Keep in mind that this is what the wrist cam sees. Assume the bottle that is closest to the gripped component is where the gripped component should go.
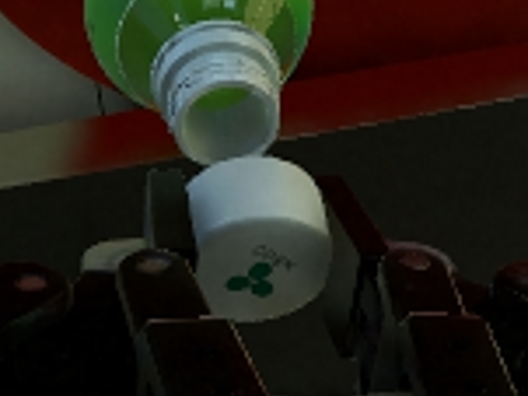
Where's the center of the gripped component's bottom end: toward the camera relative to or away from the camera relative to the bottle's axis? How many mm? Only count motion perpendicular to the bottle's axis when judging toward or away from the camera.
0.0 mm
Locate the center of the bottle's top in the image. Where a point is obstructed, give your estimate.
(227, 125)
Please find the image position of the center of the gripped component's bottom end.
(247, 210)
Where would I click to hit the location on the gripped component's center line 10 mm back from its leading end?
(253, 245)
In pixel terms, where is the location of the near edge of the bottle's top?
(216, 81)
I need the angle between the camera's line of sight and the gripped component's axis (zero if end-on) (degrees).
44
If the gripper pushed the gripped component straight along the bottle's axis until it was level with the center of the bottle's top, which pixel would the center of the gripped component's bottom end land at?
(228, 125)
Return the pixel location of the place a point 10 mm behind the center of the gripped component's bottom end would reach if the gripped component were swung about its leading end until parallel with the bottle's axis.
(255, 244)
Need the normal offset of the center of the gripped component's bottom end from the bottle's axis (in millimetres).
0.3
